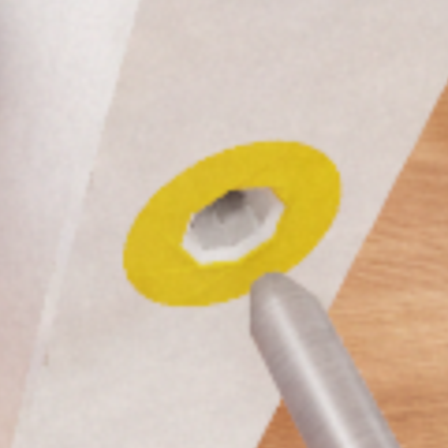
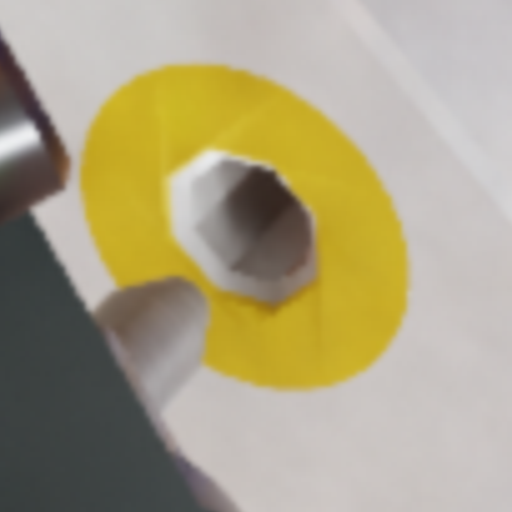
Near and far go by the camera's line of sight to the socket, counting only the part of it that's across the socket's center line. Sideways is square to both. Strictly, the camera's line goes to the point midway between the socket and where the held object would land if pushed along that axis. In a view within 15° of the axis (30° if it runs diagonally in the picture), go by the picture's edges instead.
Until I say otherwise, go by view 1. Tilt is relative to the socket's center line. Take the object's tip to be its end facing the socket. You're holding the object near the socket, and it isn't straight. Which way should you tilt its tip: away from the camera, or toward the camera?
toward
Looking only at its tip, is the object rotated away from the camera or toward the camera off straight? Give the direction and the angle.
Away from the camera, 2°
